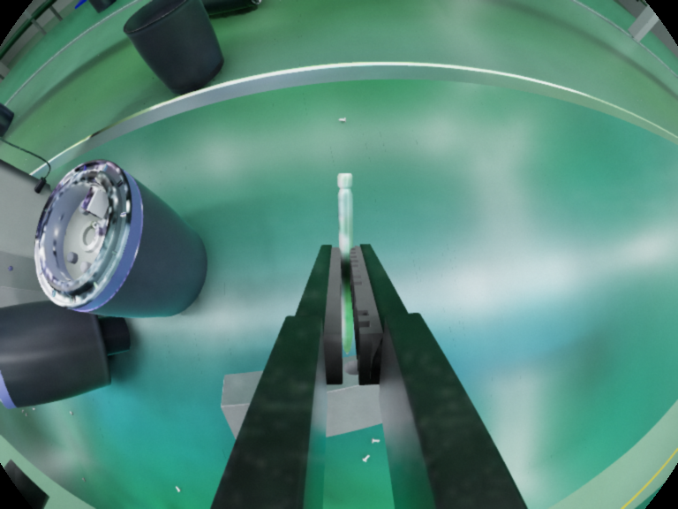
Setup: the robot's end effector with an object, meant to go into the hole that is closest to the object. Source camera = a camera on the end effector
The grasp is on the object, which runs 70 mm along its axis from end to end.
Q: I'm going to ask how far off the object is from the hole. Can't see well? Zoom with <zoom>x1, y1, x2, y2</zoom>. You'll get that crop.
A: <zoom>300, 280, 400, 380</zoom>
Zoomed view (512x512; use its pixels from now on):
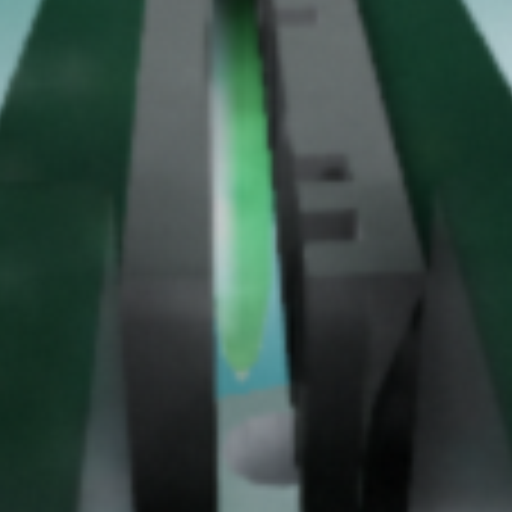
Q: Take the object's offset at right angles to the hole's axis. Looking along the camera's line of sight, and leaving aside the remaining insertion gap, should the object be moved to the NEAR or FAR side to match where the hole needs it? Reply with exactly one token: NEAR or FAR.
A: NEAR
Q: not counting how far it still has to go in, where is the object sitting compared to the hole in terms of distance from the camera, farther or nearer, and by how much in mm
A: farther, 1.6 mm
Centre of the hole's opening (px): (281, 448)
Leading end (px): (241, 383)
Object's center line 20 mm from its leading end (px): (239, 166)
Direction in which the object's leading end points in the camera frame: [0.02, 0.96, 0.29]
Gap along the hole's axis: 5.7 mm
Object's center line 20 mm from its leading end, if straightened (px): (234, 166)
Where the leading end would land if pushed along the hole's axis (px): (243, 436)
